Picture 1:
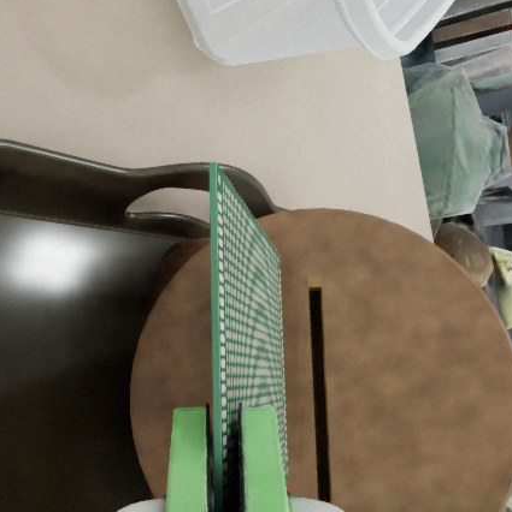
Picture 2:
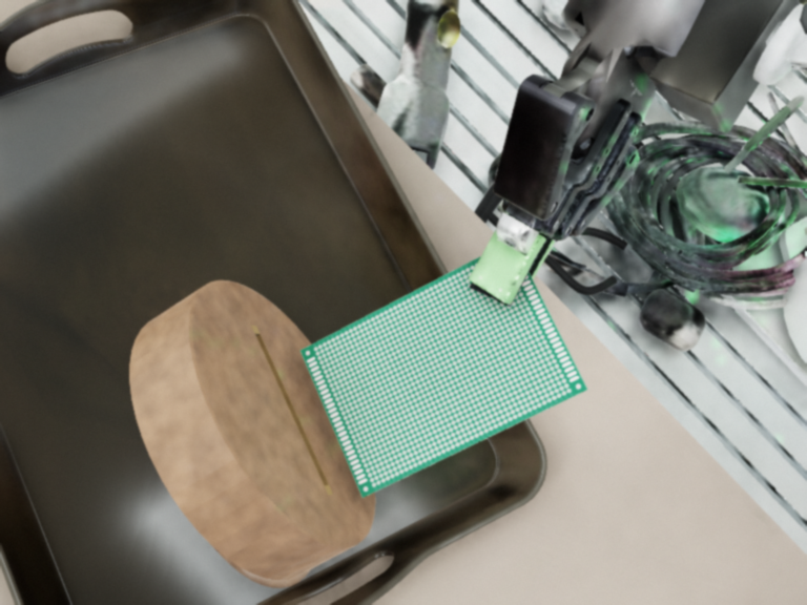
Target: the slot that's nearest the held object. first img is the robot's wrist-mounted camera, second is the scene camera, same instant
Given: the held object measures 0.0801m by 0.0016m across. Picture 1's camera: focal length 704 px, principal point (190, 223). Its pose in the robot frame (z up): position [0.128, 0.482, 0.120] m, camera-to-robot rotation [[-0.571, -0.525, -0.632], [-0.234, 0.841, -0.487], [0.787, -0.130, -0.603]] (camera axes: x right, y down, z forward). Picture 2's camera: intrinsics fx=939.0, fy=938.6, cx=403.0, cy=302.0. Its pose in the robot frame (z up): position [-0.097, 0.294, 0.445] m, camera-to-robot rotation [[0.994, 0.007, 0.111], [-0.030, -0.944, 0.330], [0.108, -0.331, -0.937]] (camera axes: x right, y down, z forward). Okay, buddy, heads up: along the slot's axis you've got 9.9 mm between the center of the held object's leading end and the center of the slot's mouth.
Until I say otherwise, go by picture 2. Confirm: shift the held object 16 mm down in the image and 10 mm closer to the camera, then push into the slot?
Not yet. That move goes the wrong way. Tilt the held object's back end 3.3° up in the image and 4.8° closer to the camera, pivoting on its leading end. Shift the held object 16 mm up in the image and 10 mm closer to the camera. Then push it straight in.

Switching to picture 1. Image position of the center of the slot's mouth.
(320, 398)

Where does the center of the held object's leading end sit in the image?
(281, 362)

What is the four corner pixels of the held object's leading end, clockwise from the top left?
(275, 255), (279, 254), (288, 478), (284, 477)

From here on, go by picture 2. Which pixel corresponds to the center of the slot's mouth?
(291, 407)

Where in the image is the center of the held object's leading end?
(330, 422)

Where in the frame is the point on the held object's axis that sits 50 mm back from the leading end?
(419, 378)

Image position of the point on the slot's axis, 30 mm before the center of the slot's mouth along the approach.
(340, 378)

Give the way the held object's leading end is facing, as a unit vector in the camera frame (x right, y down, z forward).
[-0.87, 0.45, 0.18]

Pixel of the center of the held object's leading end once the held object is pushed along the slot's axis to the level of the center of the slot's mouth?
(314, 431)

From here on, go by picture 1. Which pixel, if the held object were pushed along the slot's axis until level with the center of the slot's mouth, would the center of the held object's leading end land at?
(282, 362)

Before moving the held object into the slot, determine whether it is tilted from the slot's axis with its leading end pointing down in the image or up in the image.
down

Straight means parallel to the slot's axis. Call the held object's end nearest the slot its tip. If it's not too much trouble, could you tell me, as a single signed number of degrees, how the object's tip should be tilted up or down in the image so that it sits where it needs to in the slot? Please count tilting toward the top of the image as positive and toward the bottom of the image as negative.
+2.1°
